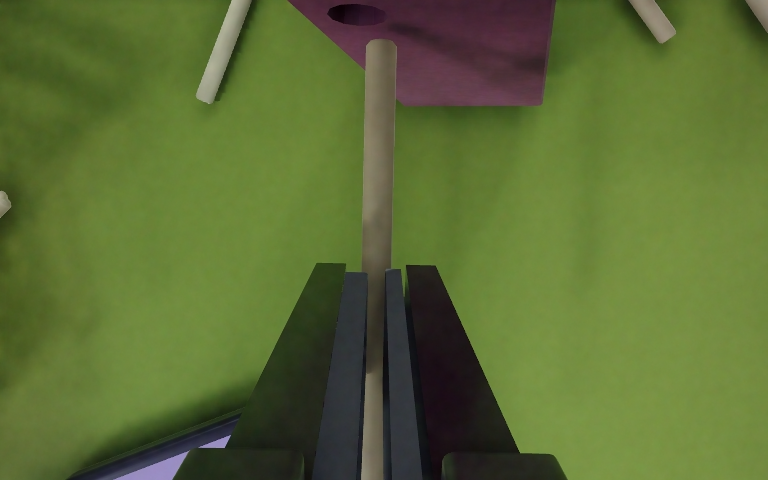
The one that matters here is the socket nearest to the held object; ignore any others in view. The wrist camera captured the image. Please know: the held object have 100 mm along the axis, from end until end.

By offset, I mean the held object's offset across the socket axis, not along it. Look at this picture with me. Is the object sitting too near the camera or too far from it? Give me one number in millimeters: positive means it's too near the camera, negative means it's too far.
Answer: -1.5 mm
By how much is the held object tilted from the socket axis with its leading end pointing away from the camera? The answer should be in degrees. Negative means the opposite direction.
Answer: -0.2
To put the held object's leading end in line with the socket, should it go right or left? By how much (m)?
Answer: 0.0034 m left
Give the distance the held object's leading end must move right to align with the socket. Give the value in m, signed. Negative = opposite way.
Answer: -0.0034
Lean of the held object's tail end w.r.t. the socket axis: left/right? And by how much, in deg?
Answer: 1.3° right
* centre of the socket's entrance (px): (357,15)
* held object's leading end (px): (381,42)
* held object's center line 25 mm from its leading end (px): (377,226)
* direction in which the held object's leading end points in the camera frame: [0.02, -1.00, -0.06]
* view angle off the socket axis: 70.9°
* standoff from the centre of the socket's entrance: 0.0029 m
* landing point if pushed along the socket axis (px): (382,20)
